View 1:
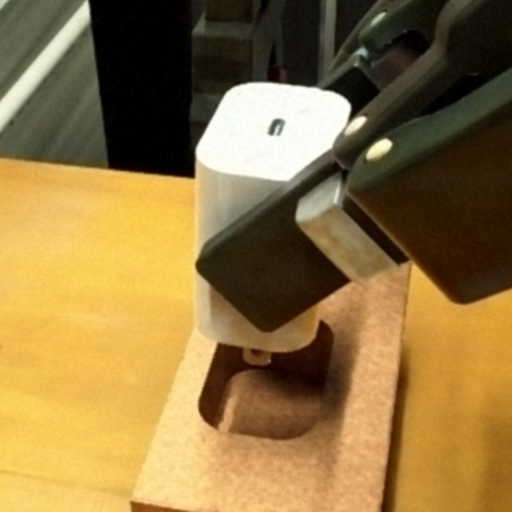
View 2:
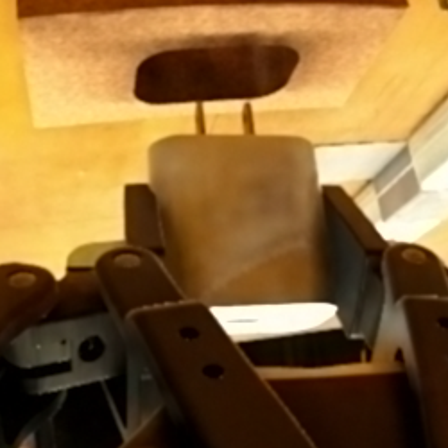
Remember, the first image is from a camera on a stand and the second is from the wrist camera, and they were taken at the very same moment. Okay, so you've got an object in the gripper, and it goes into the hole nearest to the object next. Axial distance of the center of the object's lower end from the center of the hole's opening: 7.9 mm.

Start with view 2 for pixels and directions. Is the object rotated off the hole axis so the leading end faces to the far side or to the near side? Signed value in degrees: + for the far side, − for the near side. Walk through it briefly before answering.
If it were straight, the object would be seen about 63° from end-on
It's seen about 59° from end-on
Its back end leans 63 - 59 = 4° to the near side, so its leading end points to the far side
Answer: 4

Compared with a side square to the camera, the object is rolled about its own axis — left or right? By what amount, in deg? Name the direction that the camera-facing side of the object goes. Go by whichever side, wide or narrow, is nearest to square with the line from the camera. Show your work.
Across its leading end, its midline runs from (195, 104) to (248, 105)
Square to the camera, that would run from (195, 107) to (249, 102)
So it's rolled about 13° right
Answer: 13° right

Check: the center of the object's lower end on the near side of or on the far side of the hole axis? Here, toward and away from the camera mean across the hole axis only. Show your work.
View 2: leading end at (222, 104), hole at (216, 76)
View 1: leading end at (261, 346), hole at (268, 369)
Let g be the gap along the axis, d the offset away from view 2's camera, and s the offset to the right in view 2
s ≈ 0.1 mm
In view 2 it looks 7.6 mm out along the axis: 0.87 g + 0.49 d = 7.6
In view 1 it looks -1.5 mm across the axis (right is positive): -1.0 d + 0.09 s = -1.5
Solving: g = 7.9 mm, d = 1.5 mm
Answer: far side

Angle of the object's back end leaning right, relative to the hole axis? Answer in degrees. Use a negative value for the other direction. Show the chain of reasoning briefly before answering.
Leading end at (222, 104)
50 mm back along its center line: (240, 289)
If it were straight, that would be at (256, 290)
The difference has a component of 15.8 px left
At about 4.21 px/mm, that's 15.8 / 4.21 = 3.8 mm
Its back end leans asin(3.8 / 50) = 4° that way, so its leading end points right
Answer: -4

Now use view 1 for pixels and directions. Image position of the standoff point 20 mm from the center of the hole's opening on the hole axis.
(268, 307)

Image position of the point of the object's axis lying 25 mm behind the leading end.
(267, 259)

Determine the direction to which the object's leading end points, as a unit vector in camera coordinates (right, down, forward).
[-0.01, 0.81, 0.58]

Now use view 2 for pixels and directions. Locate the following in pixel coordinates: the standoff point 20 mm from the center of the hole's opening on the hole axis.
(229, 143)

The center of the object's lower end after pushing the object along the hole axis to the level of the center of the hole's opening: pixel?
(217, 79)

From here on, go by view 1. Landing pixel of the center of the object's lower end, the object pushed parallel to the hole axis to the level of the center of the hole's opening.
(261, 370)
